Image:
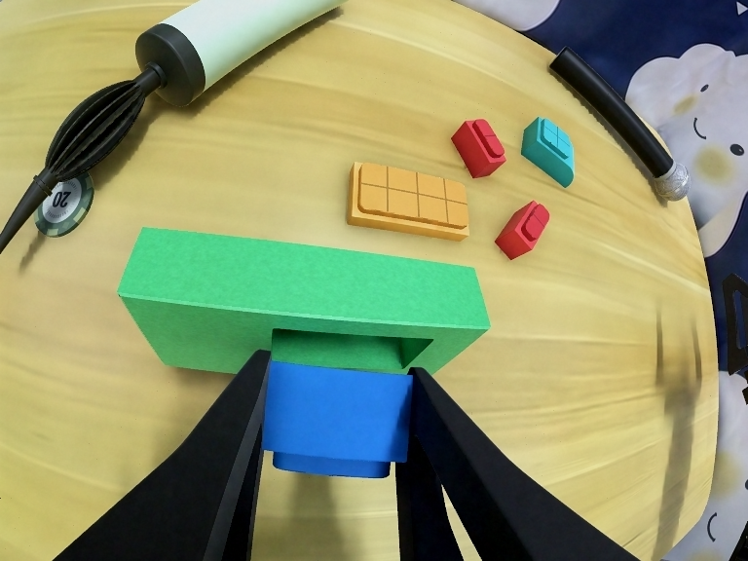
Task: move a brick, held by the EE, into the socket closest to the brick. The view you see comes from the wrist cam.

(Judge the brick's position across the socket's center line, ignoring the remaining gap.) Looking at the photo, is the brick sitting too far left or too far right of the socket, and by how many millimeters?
Too far left, 2.1 mm
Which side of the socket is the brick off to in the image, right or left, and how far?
Left, 2.1 mm
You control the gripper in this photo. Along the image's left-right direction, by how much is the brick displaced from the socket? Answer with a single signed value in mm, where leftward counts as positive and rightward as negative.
+2.1 mm
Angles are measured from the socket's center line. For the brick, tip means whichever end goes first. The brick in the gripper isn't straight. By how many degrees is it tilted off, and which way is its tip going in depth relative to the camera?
17°, tip toward the camera
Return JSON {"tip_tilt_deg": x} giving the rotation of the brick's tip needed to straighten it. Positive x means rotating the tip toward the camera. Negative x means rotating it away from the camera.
{"tip_tilt_deg": -17}
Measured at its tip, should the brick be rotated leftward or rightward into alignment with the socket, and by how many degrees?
Leftward, 8°
